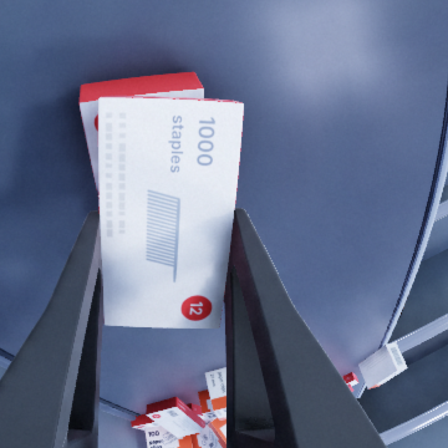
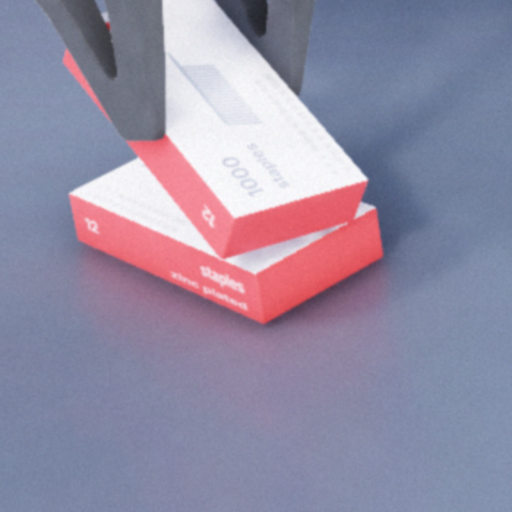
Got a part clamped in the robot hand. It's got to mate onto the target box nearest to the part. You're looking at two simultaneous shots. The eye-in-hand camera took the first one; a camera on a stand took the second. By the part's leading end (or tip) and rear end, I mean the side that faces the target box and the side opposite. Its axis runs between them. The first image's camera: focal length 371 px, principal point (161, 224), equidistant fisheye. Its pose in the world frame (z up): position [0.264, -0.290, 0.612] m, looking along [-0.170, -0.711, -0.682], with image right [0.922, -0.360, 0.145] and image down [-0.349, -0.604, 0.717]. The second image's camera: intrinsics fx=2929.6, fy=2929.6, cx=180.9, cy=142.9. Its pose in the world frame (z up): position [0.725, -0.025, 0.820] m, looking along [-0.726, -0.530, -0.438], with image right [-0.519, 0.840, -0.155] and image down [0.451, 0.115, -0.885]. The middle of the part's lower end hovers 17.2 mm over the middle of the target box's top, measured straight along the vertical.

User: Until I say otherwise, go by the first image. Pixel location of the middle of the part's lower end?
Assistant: (166, 211)
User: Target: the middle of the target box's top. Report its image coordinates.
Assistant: (149, 183)
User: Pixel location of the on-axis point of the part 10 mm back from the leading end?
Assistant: (166, 223)
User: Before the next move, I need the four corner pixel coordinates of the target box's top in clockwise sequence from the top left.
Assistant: (77, 101), (205, 87), (199, 241), (110, 254)
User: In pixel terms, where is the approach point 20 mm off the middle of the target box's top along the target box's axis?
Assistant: (157, 226)
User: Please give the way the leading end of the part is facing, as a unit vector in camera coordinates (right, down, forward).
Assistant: [0.00, -0.37, 0.93]
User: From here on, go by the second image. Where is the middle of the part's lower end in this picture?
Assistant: (206, 140)
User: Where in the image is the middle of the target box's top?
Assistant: (218, 199)
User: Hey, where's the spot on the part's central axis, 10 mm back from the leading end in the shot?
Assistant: (216, 107)
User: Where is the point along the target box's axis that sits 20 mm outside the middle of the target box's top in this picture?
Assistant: (205, 120)
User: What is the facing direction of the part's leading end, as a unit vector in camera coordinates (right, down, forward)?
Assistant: [-0.22, 0.73, 0.65]
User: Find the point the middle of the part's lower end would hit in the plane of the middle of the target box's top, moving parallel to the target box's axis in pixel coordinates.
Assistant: (217, 208)
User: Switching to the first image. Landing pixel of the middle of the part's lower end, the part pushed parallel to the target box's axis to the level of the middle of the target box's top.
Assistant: (158, 175)
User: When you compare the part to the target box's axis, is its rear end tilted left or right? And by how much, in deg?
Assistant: left, 4°
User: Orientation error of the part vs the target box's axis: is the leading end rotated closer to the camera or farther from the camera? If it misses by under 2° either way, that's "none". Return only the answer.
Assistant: farther
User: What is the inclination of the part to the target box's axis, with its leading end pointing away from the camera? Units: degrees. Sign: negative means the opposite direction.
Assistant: 26
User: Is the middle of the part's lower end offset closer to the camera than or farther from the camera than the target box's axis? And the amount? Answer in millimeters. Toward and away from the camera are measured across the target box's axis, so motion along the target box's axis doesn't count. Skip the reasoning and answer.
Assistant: closer, 2.9 mm
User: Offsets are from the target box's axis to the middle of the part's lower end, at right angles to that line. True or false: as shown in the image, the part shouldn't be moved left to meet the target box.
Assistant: False
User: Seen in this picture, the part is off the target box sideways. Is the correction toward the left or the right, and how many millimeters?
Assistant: Toward the left, 3.4 mm
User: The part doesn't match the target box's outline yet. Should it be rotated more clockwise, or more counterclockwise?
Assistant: It should be rotated more counterclockwise.
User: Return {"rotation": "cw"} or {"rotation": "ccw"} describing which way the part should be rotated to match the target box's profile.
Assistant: {"rotation": "ccw"}
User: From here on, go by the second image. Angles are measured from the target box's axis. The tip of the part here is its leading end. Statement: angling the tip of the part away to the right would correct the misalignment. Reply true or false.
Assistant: true
